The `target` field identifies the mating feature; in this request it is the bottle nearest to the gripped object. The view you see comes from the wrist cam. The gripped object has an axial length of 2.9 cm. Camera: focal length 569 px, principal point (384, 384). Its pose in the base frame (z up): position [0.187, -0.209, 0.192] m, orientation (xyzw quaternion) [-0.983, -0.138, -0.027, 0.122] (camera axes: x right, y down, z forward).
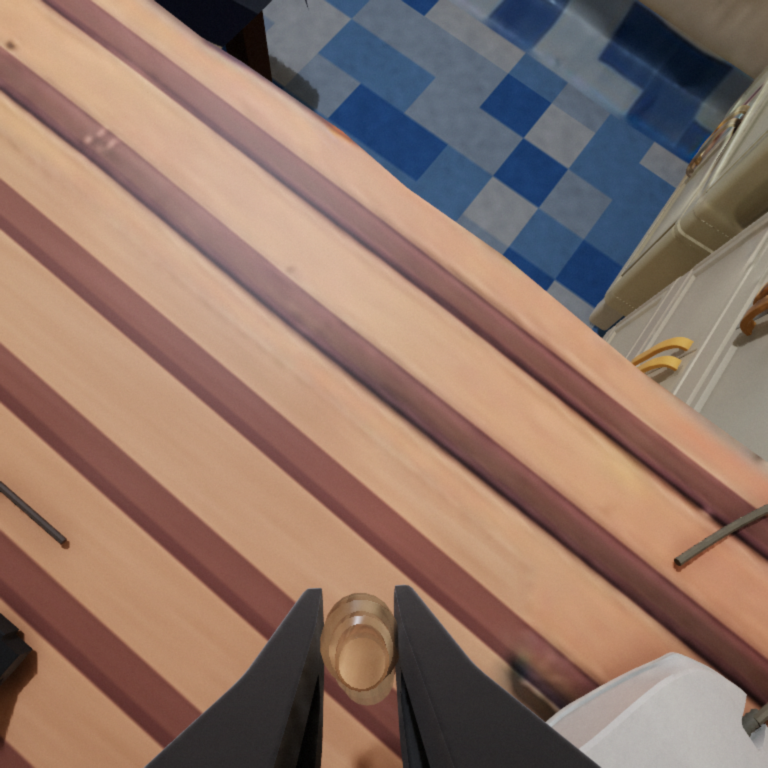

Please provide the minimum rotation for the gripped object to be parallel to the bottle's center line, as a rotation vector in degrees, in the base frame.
[1, 3, 0]

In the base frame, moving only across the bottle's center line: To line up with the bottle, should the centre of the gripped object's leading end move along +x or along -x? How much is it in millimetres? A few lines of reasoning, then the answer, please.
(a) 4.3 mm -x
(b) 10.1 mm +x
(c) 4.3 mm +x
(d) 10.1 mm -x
Move right ≈ 1.9 mm, along [0.96, 0.27, 0.00]
Move toward the bottom of the picture ≈ 9.3 mm, along [0.27, -0.96, 0.00]
x: 1.9 × 0.96 + 9.3 × 0.27 = 4.3 mm
So: c

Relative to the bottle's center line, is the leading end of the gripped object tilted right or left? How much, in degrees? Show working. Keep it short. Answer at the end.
Leading end at (360, 630)
20 mm back along its center line: (361, 650)
If it were straight, that would be at (365, 654)
The difference has a component of 4.8 px left
At about 6.27 px/mm, that's 4.8 / 6.27 = 0.8 mm
Its rear end leans asin(0.8 / 20) = 2° that way, so its leading end points right
So: right, 2°

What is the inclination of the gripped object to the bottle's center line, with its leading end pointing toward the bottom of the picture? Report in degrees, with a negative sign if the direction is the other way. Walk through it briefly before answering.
Leading end at (360, 630)
20 mm back along its center line: (361, 650)
If it were straight, that would be at (365, 654)
The difference has a component of 3.7 px toward the top of the picture
At about 6.79 px/mm, that's 3.7 / 6.79 = 0.5 mm
Its rear end leans asin(0.5 / 20) = 1° that way, so its leading end points toward the bottom of the picture
So: 1

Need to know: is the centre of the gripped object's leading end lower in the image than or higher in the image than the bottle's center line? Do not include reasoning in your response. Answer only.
higher

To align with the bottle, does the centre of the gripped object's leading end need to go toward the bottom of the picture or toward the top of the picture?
down

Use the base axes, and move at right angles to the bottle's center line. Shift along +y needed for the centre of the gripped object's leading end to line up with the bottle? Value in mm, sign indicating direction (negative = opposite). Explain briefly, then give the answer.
Move right ≈ 1.9 mm, along [0.96, 0.27, 0.00]
Move toward the bottom of the picture ≈ 9.3 mm, along [0.27, -0.96, 0.00]
y: 1.9 × 0.27 + 9.3 × -0.96 = -8.4 mm
So: -8.4

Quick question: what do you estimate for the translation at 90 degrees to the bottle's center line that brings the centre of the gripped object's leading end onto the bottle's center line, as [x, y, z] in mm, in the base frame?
[4.3, -8.5, 0.0]

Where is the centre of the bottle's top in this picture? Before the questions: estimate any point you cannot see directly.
(368, 676)

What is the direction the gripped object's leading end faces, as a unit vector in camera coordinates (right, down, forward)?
[-0.05, 0.26, 0.96]

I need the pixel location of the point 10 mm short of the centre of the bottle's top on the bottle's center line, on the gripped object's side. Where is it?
(371, 691)

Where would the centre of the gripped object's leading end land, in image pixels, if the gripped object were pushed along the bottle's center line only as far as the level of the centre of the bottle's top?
(358, 626)

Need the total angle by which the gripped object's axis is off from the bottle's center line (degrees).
3°
